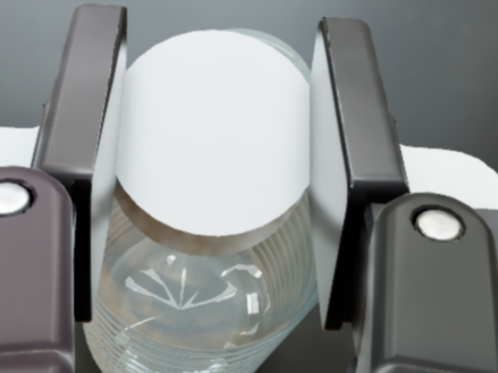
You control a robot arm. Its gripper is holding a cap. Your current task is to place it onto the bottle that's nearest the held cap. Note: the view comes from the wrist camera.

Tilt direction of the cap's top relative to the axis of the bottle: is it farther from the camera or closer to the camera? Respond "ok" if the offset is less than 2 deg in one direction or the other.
ok
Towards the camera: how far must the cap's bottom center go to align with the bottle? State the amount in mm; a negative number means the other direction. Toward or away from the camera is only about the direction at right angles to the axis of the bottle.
-13
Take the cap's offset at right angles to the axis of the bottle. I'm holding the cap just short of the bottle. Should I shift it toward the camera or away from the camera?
I should shift it away from the camera.
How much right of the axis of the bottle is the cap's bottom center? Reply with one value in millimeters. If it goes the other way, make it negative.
-3
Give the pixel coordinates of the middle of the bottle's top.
(241, 98)
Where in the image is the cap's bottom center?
(208, 155)
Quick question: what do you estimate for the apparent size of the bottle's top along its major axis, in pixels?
158
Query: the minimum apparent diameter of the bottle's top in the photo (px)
145
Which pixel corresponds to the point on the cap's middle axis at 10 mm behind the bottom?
(214, 132)
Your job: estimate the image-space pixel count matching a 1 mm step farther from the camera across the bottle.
5.8
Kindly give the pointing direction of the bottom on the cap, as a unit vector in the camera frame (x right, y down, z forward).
[-0.15, 0.45, 0.88]
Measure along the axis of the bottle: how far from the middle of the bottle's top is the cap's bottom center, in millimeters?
8 mm
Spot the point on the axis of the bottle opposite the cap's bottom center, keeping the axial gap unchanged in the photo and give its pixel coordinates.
(247, 79)
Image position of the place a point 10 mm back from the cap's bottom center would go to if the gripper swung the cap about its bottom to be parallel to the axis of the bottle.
(214, 132)
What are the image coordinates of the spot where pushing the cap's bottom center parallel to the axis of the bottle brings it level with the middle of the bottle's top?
(205, 171)
